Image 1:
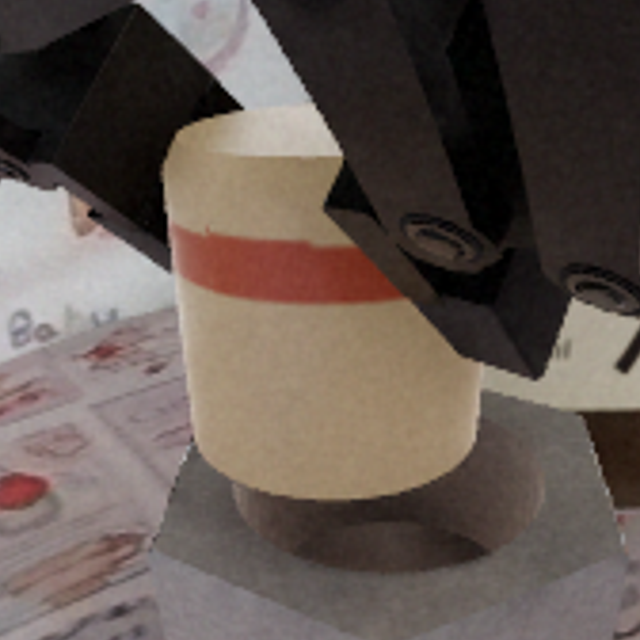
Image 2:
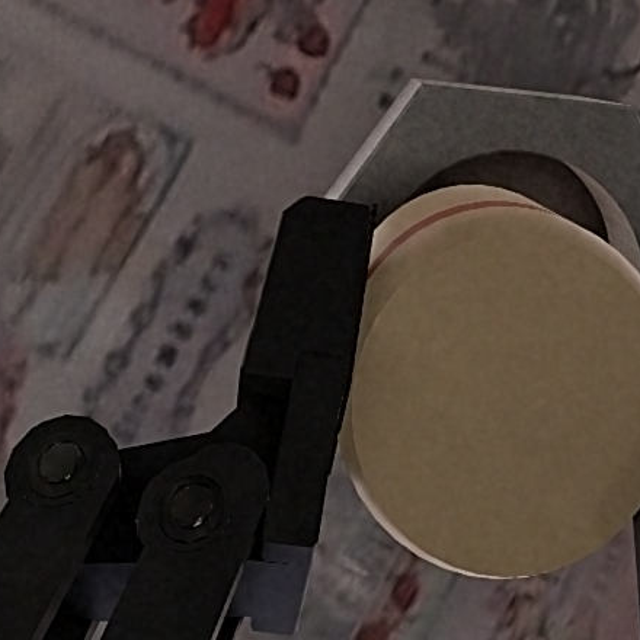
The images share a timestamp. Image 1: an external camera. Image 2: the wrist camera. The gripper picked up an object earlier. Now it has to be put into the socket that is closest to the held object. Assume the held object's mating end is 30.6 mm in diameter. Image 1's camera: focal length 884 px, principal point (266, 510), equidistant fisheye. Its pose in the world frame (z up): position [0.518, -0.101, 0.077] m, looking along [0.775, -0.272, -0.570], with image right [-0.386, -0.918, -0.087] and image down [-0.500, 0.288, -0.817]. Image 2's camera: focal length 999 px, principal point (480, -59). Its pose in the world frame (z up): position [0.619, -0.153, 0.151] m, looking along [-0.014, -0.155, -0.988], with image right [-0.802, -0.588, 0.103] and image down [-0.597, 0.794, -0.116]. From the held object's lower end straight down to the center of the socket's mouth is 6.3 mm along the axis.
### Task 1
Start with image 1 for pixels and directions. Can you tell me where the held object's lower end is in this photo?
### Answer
(335, 420)
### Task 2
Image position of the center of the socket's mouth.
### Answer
(389, 474)
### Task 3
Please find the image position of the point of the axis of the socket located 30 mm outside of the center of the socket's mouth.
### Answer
(382, 202)
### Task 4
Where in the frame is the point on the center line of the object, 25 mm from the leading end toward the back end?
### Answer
(328, 188)
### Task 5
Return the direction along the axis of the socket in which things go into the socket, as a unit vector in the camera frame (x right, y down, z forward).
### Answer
[0.09, 0.82, 0.57]
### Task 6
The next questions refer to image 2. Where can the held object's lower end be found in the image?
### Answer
(470, 316)
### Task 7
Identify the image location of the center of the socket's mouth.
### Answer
(510, 289)
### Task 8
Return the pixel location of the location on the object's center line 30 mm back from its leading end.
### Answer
(511, 397)
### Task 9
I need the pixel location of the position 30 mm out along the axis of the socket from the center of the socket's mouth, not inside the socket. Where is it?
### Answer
(553, 362)
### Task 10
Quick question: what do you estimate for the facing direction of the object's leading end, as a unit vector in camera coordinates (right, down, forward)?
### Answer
[-0.13, 0.13, 0.98]
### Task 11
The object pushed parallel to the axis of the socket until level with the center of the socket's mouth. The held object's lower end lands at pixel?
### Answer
(466, 303)
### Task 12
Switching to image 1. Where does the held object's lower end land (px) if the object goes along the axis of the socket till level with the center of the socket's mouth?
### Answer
(337, 470)
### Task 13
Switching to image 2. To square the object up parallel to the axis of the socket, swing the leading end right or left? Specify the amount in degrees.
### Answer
Right, 1°
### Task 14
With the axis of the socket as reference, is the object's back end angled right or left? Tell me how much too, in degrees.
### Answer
Right, 1°
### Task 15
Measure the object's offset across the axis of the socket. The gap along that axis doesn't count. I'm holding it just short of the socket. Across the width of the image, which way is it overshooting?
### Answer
To the left.
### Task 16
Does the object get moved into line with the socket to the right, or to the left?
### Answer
right
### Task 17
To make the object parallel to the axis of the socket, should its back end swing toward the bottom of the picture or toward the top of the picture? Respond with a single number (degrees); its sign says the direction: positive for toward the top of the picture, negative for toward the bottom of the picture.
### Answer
-1
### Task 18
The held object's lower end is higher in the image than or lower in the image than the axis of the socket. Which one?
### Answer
Lower
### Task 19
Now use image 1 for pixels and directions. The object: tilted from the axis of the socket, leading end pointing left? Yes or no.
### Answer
Yes
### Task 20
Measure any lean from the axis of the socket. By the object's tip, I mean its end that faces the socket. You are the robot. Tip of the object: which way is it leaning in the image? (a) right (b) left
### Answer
b
